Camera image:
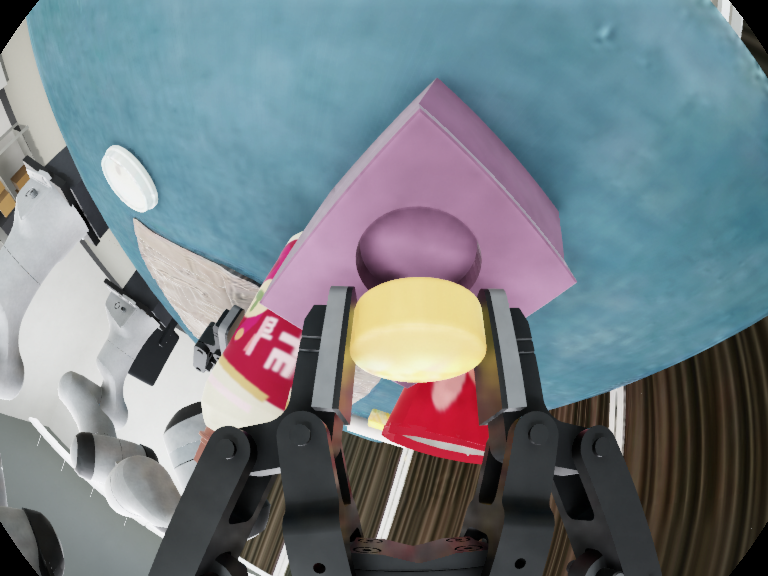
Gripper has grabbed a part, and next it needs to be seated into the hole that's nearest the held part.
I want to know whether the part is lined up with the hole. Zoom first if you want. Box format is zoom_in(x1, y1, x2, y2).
zoom_in(260, 160, 530, 430)
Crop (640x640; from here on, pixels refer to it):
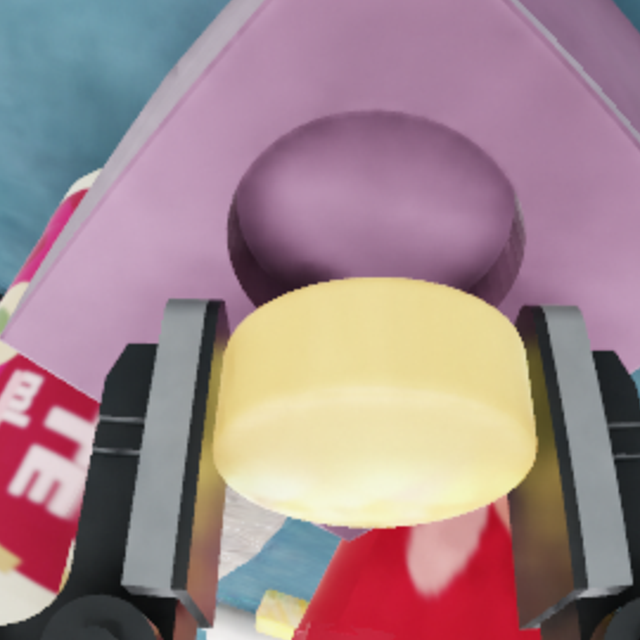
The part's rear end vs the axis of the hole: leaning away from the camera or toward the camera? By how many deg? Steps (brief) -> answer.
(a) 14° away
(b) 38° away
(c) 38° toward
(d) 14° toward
If it were straight, the part would be seen about 44° from end-on
It's seen about 58° from end-on
Its rear end leans 58 - 44 = 14° away from the camera, so its leading end points toward the camera
=> a
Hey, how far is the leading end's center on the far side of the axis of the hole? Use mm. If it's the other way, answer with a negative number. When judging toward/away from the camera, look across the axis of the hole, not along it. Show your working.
Leading end at (376, 359), hole at (376, 247)
Gap along the axis ≈ 19.5 mm
Pushed straight in, it lands at (376, 269)
Its miss has a component of 22.1 px away from the camera
Scale that way ≈ 5.5 px/mm
Offset = 22.1 / 5.5 = 4.0 mm
=> +4.0
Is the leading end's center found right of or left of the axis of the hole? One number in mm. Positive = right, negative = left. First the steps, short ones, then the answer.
Leading end at (376, 359), hole at (376, 247)
Gap along the axis ≈ 19.5 mm
Pushed straight in, it lands at (376, 269)
Its miss has a component of 0.5 px left
Scale that way ≈ 6.76 px/mm
Offset = 0.5 / 6.76 = 0.1 mm
=> -0.1
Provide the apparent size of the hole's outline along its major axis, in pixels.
299 px
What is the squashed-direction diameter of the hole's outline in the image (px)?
247 px
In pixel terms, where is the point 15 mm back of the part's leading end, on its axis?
(378, 466)
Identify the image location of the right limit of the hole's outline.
(526, 246)
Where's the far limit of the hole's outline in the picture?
(377, 358)
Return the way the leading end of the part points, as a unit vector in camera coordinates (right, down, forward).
[0.04, -0.80, 0.59]
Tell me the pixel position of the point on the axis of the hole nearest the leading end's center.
(377, 336)
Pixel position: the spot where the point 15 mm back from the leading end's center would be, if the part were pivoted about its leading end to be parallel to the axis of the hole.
(376, 449)
